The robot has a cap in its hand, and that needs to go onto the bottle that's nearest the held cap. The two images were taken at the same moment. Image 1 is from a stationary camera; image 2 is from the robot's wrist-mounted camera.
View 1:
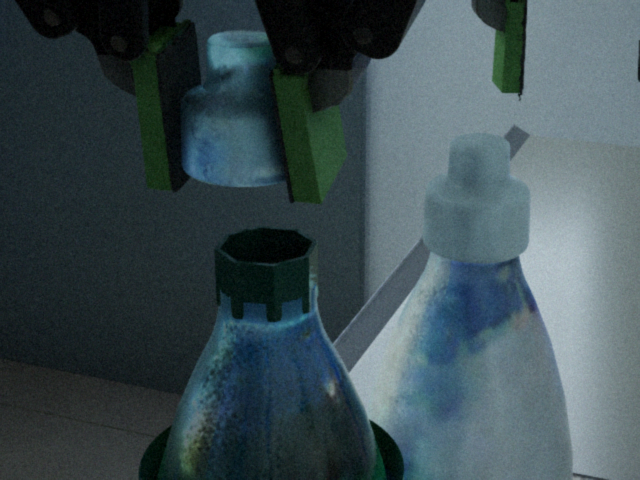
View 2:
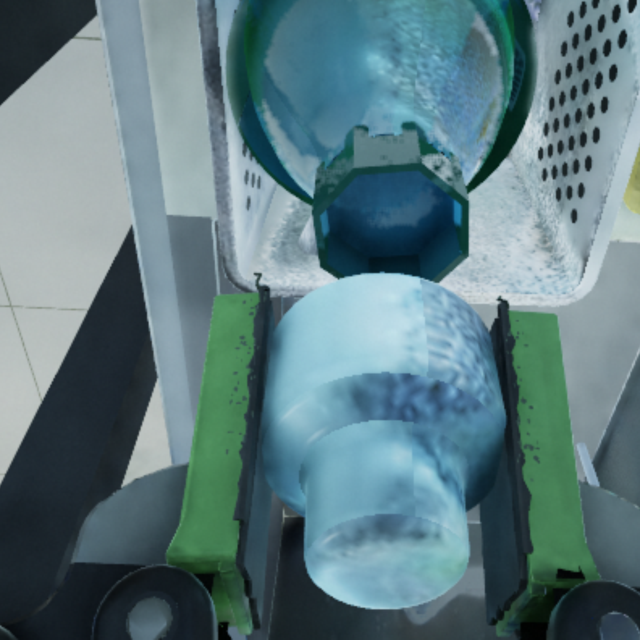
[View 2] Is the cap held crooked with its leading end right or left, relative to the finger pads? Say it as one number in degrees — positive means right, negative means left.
-1

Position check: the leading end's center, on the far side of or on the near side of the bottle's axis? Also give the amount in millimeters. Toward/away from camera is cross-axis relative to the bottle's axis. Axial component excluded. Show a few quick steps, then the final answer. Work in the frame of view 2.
View 2: leading end at [380, 361], bottle at [392, 235]
View 1: leading end at [246, 167], bottle at [266, 245]
Let g be the gap along the axis, d the offset away from view 2's camera, and s the offset to the right in view 2
s ≈ -3.0 mm
In view 2 it looks 19.2 mm out along the axis: 0.53 g + 0.85 d + 0.02 s = 19.2
In view 1 it looks 21.1 mm out along the axis: 0.92 g - 0.38 d - 0.11 s = 21.1
Solving: g = 25.4 mm, d = 6.8 mm
Answer: 6.8 mm to the far side

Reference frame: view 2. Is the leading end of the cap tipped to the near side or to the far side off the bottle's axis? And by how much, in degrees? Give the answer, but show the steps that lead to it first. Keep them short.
If it were straight, the cap would be seen about 42° from end-on
It's seen about 41° from end-on
Its back end leans 42 - 41 = 1° to the near side, so its leading end points to the far side
Answer: 1° to the far side

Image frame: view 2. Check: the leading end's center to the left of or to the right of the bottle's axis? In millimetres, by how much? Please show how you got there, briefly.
Leading end at [380, 361], bottle at [392, 235]
Gap along the axis ≈ 25.3 mm
Pushed straight on, it lands at [377, 268]
Its miss has a component of 16.8 px left
Scale that way ≈ 5.53 px/mm
Offset = 16.8 / 5.53 = 3.0 mm
Answer: 3.0 mm left
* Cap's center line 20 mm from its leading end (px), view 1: [244, 95]
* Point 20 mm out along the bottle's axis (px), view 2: [397, 304]
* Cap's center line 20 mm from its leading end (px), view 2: [383, 461]
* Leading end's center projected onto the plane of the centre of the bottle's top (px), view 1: [249, 253]

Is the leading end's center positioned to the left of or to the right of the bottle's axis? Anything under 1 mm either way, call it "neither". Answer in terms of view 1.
Left
